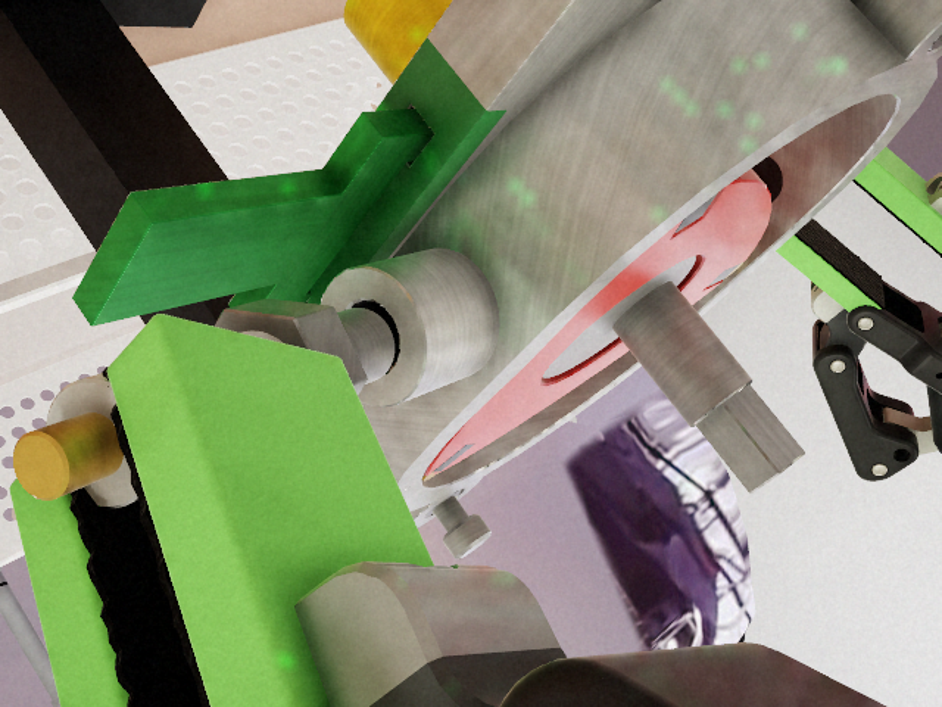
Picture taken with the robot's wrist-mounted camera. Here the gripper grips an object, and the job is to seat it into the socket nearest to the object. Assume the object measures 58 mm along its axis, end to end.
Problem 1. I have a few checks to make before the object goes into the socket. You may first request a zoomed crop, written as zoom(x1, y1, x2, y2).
zoom(260, 270, 440, 450)
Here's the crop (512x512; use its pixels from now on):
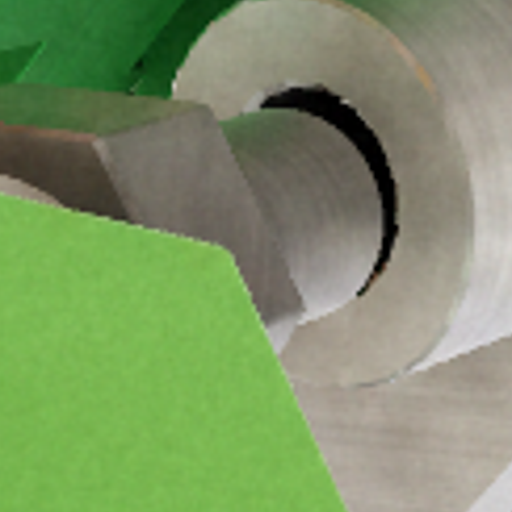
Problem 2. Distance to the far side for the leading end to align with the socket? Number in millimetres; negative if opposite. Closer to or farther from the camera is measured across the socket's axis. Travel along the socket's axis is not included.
3.6
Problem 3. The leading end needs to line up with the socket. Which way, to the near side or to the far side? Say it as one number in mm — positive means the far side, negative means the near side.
3.6
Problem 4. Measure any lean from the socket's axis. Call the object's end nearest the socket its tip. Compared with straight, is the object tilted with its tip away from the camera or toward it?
It's tilted with its tip away from the camera.
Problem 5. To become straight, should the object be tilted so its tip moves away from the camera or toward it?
It should be tilted so its tip moves toward the camera.
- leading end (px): (289, 212)
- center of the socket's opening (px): (311, 192)
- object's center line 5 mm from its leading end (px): (238, 231)
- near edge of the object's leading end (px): (381, 185)
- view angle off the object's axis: 30 degrees
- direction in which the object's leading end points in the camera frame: [0.37, -0.18, 0.91]
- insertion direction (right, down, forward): [0.60, -0.20, 0.78]
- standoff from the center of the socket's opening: 5.4 mm
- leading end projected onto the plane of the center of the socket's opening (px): (366, 190)
